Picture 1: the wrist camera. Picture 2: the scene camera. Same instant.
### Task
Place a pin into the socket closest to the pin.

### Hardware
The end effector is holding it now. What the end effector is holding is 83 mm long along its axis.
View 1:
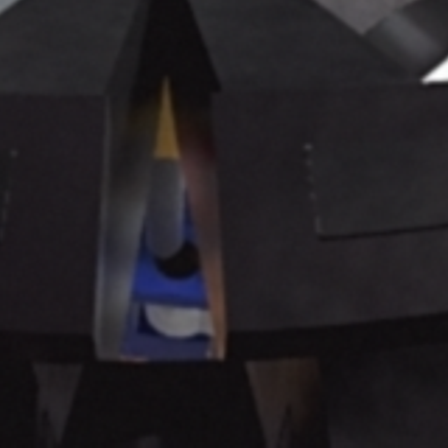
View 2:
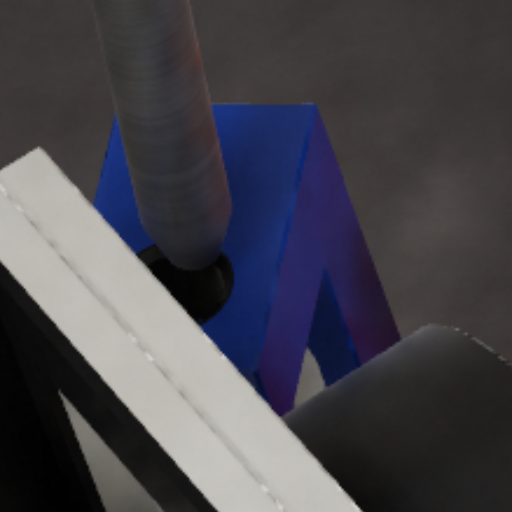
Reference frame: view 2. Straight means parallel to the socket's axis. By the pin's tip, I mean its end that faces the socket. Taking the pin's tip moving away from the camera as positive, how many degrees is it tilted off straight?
3°

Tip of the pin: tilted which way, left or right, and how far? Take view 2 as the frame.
5° to the left

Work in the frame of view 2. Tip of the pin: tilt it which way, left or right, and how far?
5° to the right

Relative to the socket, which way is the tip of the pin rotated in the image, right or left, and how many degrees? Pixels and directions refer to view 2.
Left, 5 degrees

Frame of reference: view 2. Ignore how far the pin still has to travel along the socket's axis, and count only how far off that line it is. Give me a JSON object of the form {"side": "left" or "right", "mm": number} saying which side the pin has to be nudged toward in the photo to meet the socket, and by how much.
{"side": "left", "mm": 2.5}

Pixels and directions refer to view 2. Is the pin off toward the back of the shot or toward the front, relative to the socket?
Toward the back

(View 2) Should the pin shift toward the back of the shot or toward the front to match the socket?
Toward the front
